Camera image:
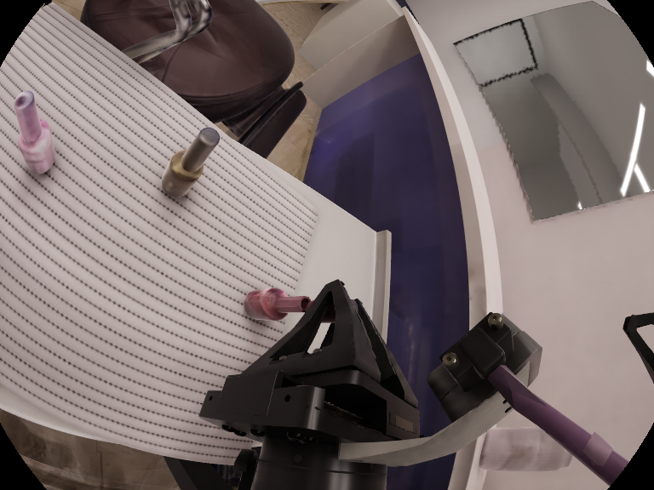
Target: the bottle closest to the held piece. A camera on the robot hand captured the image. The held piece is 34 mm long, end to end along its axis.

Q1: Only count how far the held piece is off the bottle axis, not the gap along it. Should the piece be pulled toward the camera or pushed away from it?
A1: pulled
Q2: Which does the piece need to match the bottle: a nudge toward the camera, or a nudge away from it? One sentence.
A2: It needs a nudge toward the camera.
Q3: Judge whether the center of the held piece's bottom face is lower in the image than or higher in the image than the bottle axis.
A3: Lower
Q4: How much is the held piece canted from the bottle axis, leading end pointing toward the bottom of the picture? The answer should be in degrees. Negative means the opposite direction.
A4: 0
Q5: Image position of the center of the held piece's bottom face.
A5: (313, 311)
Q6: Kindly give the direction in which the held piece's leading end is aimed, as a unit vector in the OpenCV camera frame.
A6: [-0.73, 0.19, 0.66]
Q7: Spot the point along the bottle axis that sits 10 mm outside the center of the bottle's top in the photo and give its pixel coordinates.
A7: (315, 304)
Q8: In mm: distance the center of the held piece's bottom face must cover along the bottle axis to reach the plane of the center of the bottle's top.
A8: 4.3 mm
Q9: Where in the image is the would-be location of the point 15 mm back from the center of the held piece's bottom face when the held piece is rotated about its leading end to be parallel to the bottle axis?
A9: (329, 311)
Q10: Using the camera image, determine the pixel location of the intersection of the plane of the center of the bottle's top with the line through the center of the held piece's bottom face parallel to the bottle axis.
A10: (309, 311)
